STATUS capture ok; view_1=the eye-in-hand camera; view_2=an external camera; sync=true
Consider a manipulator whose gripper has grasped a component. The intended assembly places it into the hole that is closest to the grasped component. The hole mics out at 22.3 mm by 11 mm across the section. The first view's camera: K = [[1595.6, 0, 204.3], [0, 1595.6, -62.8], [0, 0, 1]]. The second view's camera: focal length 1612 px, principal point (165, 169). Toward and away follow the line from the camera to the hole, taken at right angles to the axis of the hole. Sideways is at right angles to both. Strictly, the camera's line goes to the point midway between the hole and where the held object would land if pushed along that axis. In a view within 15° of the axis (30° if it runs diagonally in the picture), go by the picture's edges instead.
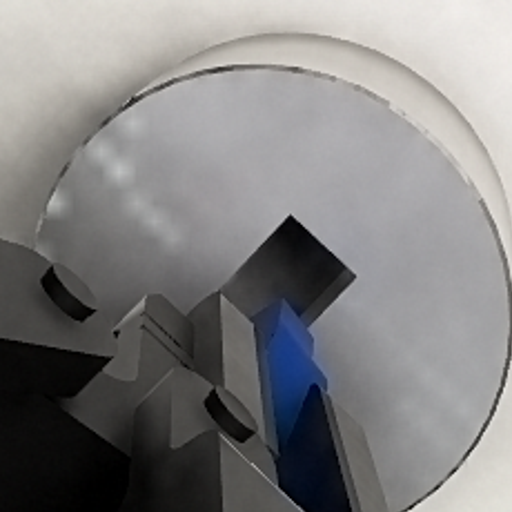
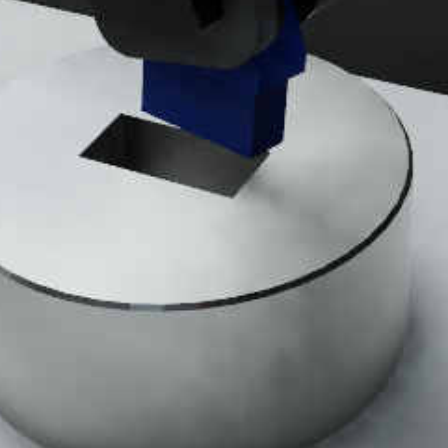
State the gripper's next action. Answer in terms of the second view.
Tilt the component's tail end 5.3 deg to the left and 6.2 deg nearer to the camera, pivoting on its leading end. Roll it 12.9 deg anticlockwise, as seen from its tail end. Shift the component 5 mm to the left and 1 mm further from the camera. Then push it straight in.
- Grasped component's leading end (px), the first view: (237, 356)
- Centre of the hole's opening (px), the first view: (263, 308)
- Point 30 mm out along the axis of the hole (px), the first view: (218, 399)
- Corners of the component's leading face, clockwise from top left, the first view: (162, 374), (282, 296), (314, 339), (193, 415)
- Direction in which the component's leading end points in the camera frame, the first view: [0.10, -0.20, 0.97]
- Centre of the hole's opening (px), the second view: (174, 154)
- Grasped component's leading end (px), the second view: (211, 126)
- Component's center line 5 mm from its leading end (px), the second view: (213, 90)
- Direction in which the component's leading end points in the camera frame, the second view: [-0.04, 0.87, 0.48]
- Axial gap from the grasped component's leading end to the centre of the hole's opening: 5 mm
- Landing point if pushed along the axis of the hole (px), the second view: (212, 158)
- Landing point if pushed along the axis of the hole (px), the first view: (244, 343)
